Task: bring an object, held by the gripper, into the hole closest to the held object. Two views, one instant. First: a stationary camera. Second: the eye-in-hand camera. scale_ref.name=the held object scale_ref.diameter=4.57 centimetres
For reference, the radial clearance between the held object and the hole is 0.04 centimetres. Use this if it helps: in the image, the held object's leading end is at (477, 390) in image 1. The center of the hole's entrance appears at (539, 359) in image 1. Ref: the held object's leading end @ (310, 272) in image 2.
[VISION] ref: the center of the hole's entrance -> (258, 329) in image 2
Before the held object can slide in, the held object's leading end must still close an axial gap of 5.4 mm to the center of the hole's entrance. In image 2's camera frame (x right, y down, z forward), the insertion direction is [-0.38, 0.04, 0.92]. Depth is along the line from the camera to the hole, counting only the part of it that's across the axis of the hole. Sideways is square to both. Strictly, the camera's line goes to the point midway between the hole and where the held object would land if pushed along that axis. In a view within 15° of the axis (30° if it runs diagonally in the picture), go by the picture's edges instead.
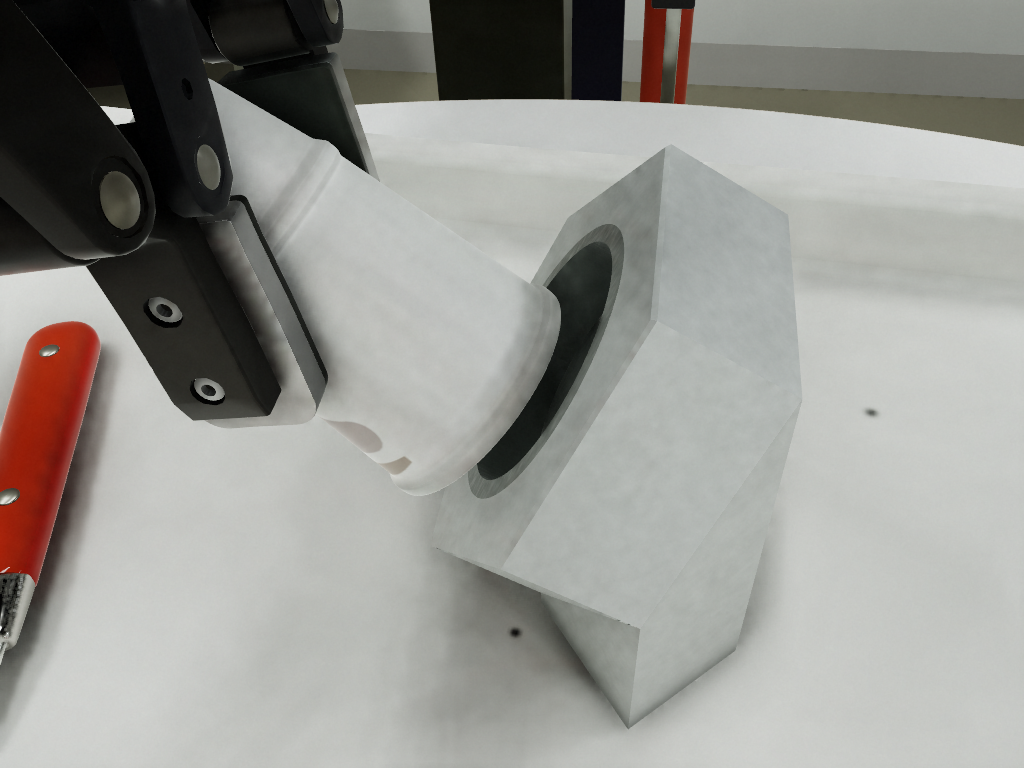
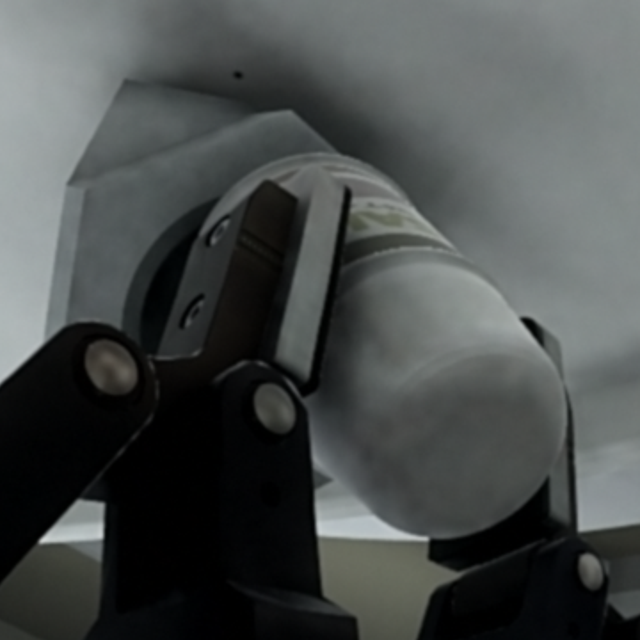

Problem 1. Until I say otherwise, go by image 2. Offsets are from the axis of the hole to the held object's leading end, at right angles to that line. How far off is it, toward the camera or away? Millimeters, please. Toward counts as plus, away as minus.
-3 mm
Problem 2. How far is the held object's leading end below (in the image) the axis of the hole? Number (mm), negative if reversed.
-14
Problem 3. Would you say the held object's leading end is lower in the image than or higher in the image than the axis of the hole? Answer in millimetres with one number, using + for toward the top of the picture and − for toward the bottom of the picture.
14
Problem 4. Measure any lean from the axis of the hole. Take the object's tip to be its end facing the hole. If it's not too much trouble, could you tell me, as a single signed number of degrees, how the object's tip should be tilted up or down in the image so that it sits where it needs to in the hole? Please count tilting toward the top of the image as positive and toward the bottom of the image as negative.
-12.7°
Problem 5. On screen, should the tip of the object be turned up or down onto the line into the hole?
down
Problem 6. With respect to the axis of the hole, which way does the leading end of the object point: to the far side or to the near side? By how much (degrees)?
1.5° to the far side
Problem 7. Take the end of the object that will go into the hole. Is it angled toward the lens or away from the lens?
Away from the lens
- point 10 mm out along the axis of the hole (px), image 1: (489, 334)
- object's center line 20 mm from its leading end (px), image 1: (392, 328)
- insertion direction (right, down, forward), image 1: [0.87, 0.43, 0.25]
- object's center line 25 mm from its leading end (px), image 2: (353, 319)
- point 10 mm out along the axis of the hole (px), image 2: (277, 339)
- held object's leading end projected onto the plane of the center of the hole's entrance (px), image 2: (299, 269)
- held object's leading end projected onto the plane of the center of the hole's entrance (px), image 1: (502, 402)
